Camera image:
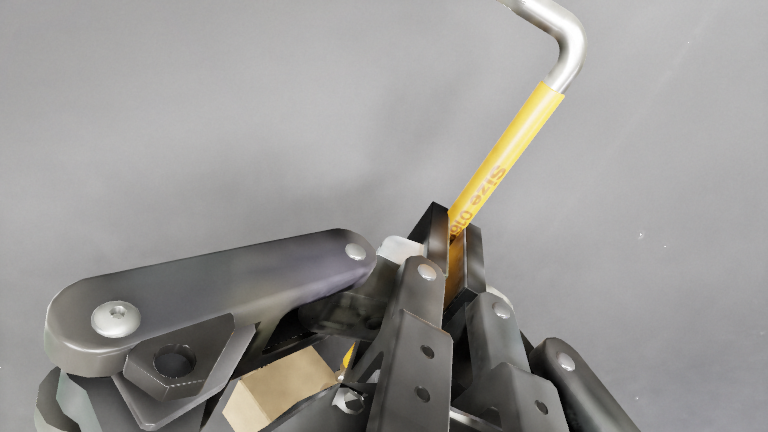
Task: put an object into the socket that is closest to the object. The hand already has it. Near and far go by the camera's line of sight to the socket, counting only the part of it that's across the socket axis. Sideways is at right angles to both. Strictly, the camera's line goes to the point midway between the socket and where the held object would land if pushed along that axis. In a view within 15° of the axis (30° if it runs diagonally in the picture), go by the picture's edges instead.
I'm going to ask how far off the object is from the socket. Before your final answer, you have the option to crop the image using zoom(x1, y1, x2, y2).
zoom(290, 332, 390, 432)
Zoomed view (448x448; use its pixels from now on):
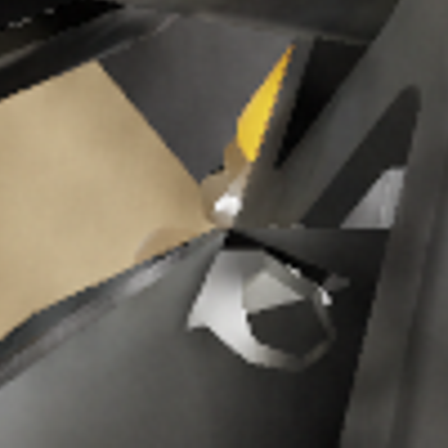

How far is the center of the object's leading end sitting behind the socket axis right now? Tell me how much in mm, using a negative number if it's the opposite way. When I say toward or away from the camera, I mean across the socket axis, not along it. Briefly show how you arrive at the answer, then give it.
Leading end at (223, 209), socket at (181, 271)
Gap along the axis ≈ 2.2 mm
Pushed straight in, it lands at (214, 223)
Its miss has a component of 58.9 px away from the viewer
Scale that way ≈ 8.7 px/mm
Offset = 58.9 / 8.7 = 6.8 mm
Answer: 6.8

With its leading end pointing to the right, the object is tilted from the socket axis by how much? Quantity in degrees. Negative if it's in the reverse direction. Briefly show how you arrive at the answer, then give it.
Leading end at (223, 209)
10 mm back along its center line: (267, 150)
If it were straight, that would be at (266, 149)
The difference has a component of 1.0 px to the right
At about 10.82 px/mm, that's 1.0 / 10.82 = 0.1 mm
Its tail end leans asin(0.1 / 10) = 1° that way, so its leading end points to the left
Answer: -1
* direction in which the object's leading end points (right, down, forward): [-0.46, 0.74, 0.50]
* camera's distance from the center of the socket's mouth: 19.9 cm
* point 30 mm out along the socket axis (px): (317, 80)
